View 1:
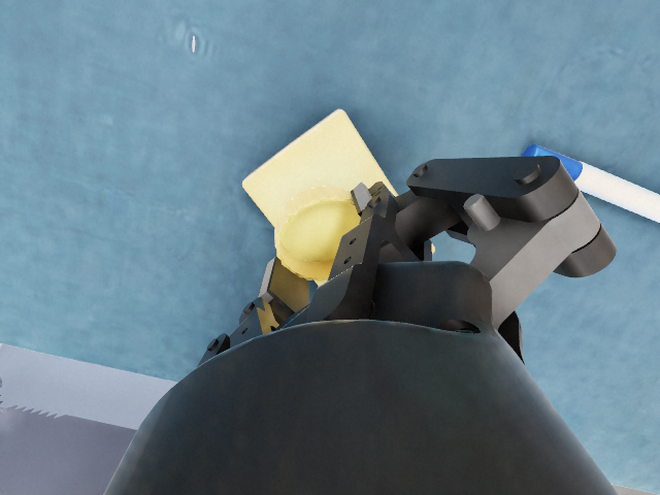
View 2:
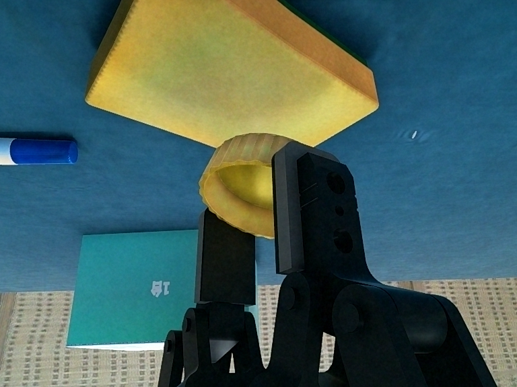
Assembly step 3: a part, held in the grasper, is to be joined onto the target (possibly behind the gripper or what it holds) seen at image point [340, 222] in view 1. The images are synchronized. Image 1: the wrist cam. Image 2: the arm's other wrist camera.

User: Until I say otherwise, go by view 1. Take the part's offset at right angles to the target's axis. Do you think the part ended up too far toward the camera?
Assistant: Yes

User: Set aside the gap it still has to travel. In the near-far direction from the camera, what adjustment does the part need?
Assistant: Move it farther from the camera.

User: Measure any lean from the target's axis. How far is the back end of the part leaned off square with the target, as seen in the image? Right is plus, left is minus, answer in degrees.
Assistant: 10°

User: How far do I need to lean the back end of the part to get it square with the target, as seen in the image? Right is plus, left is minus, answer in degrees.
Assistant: -10°

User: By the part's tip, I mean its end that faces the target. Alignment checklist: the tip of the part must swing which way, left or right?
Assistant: right

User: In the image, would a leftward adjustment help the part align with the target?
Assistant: No

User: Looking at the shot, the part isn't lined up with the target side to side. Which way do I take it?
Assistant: Right

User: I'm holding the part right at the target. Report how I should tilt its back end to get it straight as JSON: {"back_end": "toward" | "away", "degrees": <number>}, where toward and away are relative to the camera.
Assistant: {"back_end": "toward", "degrees": 16}

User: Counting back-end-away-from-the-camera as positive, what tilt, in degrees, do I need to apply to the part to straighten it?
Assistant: -16 degrees
